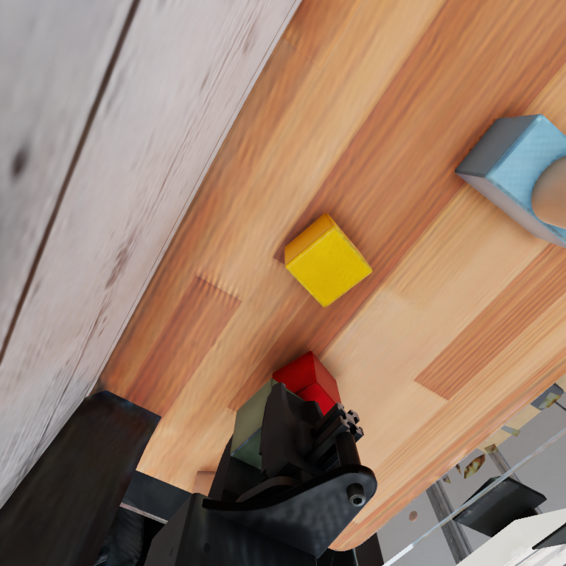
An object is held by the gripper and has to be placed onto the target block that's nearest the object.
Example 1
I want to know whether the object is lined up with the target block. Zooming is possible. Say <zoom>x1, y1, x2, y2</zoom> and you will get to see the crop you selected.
<zoom>170, 290, 390, 510</zoom>
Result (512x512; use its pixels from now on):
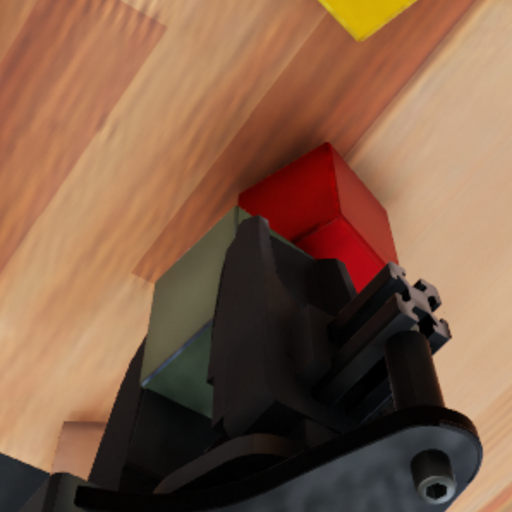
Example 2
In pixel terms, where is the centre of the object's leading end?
(243, 275)
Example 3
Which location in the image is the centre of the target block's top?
(320, 283)
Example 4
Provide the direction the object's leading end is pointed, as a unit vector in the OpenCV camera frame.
[-0.02, -0.38, 0.93]
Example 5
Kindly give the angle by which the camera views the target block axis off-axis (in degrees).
45°
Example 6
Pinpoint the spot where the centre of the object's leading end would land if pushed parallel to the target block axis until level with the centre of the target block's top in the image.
(243, 263)
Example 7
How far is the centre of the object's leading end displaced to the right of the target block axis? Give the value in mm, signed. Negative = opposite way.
-17.9
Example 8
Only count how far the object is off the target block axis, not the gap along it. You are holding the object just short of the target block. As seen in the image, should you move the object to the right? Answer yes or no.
Yes
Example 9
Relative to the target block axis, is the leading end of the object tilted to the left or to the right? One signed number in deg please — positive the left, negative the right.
1
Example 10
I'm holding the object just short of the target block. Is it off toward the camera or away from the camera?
It's off toward the camera.
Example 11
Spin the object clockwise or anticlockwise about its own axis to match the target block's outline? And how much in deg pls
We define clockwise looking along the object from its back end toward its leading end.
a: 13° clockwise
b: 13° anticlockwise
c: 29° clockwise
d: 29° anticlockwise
a
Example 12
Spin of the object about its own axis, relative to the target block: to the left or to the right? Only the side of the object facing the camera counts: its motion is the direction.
left
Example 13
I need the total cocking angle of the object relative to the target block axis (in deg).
1°
